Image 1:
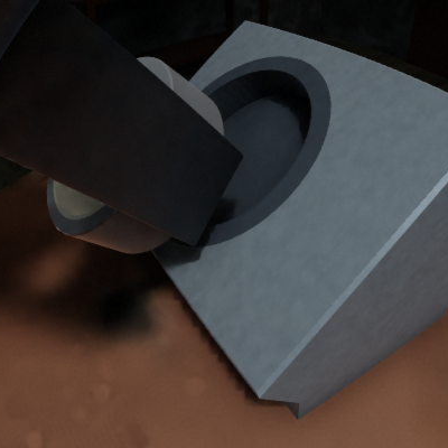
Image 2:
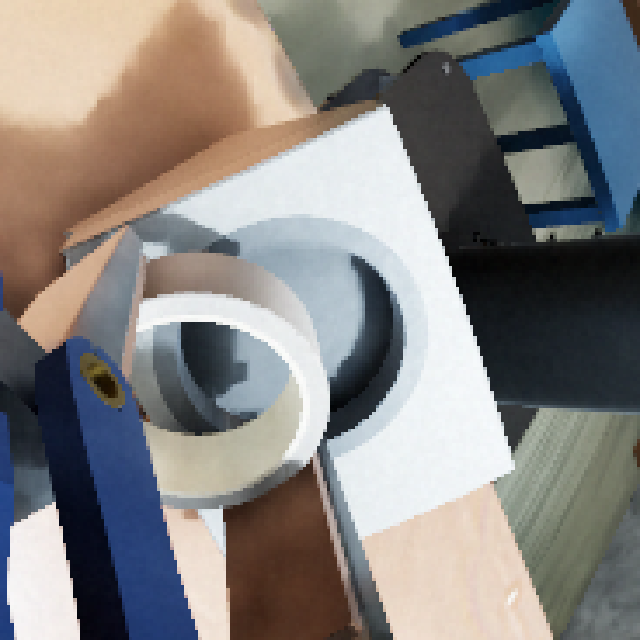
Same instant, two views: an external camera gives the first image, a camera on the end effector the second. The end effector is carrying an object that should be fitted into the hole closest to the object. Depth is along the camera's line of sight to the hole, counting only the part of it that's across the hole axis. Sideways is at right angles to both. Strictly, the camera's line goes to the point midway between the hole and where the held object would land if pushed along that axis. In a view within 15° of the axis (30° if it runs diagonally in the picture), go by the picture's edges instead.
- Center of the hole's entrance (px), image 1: x=227, y=141
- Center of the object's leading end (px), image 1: x=153, y=168
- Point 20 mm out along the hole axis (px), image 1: x=173, y=97
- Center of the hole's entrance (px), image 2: x=293, y=351
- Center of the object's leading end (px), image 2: x=197, y=360
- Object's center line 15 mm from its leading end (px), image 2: x=194, y=403
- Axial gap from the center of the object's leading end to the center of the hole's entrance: 7 mm
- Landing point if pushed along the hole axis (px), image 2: x=197, y=346
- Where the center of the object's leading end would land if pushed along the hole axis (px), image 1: x=171, y=179
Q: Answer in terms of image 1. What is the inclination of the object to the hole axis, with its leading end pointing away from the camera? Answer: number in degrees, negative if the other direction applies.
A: 5
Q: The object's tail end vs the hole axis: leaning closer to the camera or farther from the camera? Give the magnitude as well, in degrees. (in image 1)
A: Closer, 5°
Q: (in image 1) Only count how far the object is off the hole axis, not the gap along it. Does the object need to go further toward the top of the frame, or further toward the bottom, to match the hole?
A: Further toward the top
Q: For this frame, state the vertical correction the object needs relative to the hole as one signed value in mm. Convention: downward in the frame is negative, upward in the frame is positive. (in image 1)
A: +16 mm
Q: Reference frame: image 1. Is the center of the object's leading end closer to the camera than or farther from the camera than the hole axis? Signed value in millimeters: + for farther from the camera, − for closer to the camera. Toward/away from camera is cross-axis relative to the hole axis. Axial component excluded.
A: 10
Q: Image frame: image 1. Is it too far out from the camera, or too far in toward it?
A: Too far out from the camera, 10 mm.
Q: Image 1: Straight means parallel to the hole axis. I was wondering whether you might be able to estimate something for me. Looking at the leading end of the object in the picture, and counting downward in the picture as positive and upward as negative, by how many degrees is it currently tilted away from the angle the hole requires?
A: -3°
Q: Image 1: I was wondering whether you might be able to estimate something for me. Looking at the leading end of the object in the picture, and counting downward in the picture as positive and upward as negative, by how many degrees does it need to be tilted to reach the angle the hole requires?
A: +3°
